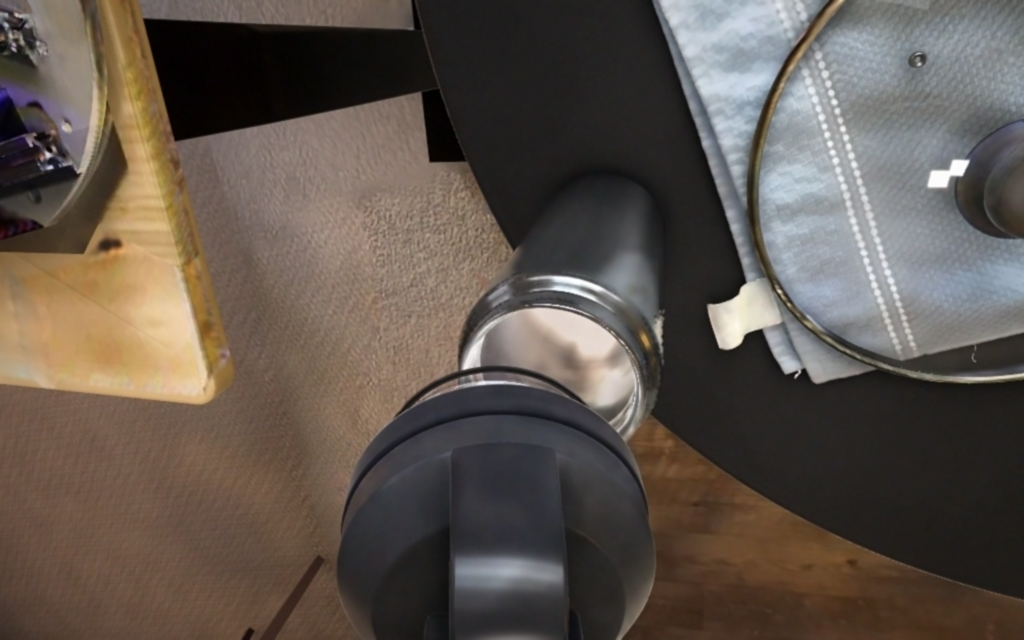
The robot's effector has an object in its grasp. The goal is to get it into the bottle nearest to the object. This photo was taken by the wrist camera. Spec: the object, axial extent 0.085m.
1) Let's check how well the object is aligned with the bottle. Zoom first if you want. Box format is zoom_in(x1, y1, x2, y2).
zoom_in(200, 70, 770, 640)
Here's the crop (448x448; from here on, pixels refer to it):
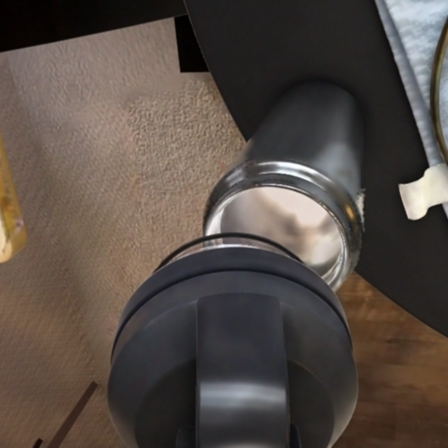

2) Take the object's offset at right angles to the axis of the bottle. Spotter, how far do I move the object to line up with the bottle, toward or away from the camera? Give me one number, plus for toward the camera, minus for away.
-6.1 mm

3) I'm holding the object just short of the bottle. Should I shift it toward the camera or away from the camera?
I should shift it away from the camera.

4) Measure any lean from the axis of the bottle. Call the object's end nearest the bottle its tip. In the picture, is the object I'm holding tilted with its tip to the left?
Yes

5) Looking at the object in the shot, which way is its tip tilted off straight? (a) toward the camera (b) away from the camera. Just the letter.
b

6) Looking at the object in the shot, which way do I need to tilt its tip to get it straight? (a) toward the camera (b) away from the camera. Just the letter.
a

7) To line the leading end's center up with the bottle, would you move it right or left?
right

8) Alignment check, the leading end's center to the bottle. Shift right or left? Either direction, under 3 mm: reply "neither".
right
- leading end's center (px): (231, 309)
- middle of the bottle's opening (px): (273, 252)
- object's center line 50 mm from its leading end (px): (235, 412)
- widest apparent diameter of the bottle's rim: 141 px
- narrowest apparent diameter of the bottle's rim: 120 px
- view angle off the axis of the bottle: 32°
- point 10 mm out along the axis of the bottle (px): (270, 263)
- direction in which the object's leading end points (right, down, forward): [-0.05, -0.38, 0.92]
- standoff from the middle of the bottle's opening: 59.1 mm
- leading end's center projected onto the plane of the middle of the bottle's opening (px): (260, 236)
